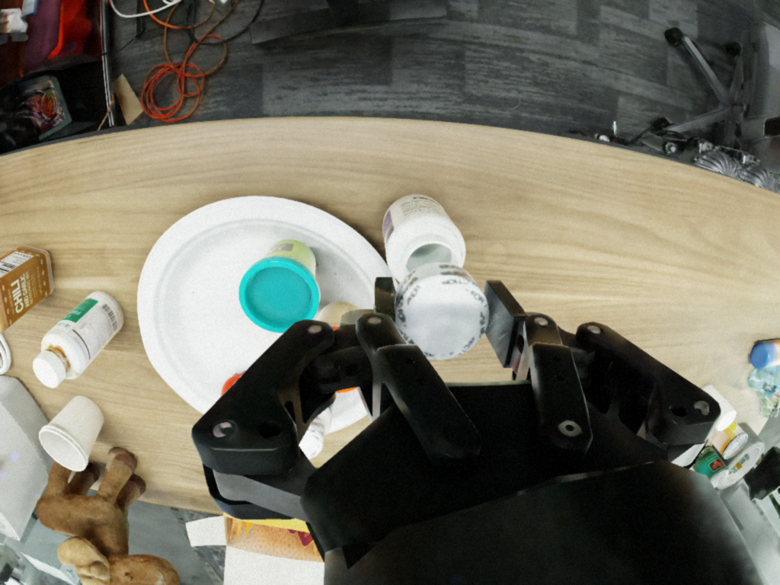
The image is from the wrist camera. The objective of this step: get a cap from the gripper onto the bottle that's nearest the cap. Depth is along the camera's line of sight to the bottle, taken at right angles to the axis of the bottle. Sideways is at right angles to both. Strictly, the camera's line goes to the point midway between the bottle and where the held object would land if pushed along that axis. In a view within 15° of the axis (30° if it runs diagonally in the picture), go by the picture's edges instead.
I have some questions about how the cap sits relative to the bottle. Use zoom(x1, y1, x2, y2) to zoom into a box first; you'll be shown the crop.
zoom(360, 220, 510, 370)
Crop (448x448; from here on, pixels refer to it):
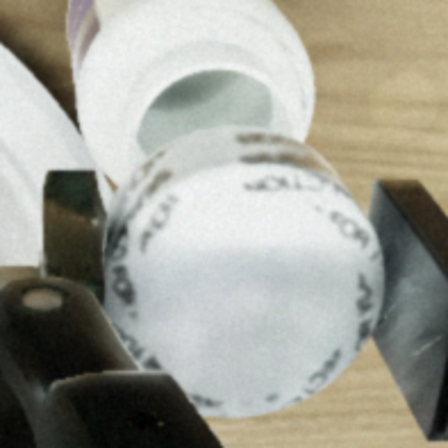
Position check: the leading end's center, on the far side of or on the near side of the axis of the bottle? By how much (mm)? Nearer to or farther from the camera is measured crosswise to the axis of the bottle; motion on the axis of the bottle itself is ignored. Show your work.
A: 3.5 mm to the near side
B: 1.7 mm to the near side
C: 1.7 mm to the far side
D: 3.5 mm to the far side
Leading end at [226, 243], bottle at [214, 145]
Gap along the axis ≈ 37.8 mm
Pushed straight on, it lands at [192, 144]
Its miss has a component of 9.1 px to the near side
Scale that way ≈ 5.2 px/mm
Offset = 9.1 / 5.2 = 1.7 mm
=> B
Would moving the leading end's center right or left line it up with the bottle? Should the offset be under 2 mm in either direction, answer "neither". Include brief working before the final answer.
Leading end at [226, 243], bottle at [214, 145]
Gap along the axis ≈ 37.8 mm
Pushed straight on, it lands at [192, 144]
Its miss has a component of 20.7 px left
Scale that way ≈ 5.7 px/mm
Offset = 20.7 / 5.7 = 3.6 mm
=> right
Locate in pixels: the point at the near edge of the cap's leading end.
[184, 130]
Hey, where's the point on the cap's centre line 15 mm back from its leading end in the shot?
[243, 291]
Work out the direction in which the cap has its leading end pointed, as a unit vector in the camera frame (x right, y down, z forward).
[-0.05, -0.41, 0.91]
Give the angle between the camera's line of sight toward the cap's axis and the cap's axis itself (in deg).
27 deg
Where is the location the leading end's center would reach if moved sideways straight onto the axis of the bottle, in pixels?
[253, 244]
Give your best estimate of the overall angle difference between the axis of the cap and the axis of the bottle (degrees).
2 deg
